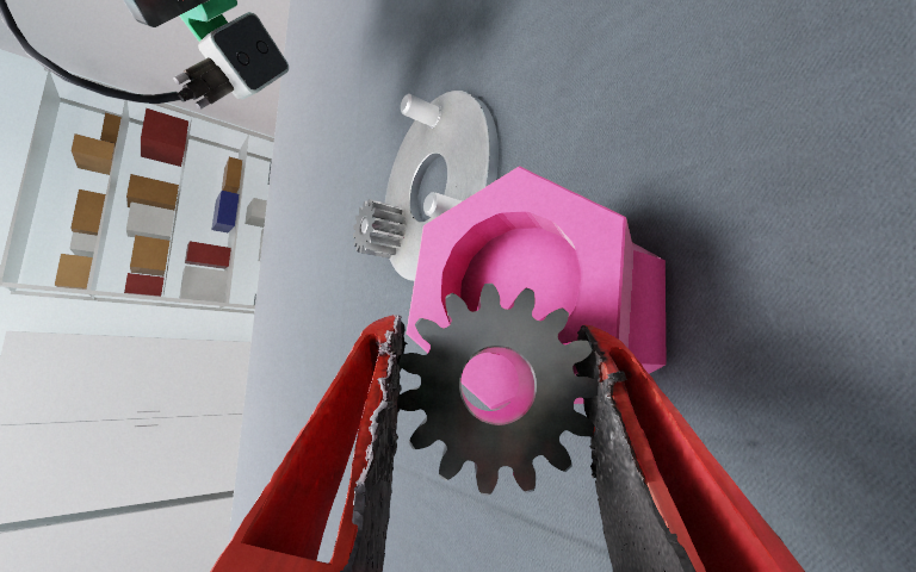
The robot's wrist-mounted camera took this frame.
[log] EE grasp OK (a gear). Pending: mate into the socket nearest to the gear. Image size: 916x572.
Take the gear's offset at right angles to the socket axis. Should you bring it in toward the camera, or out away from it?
Out away from it
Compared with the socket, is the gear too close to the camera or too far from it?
Too close
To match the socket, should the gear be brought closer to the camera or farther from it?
Farther
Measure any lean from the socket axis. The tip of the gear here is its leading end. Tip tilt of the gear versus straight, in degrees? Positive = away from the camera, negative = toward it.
+25°
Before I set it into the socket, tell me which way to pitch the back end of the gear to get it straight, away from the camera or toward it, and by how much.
Away from the camera by 25°
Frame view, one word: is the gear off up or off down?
down
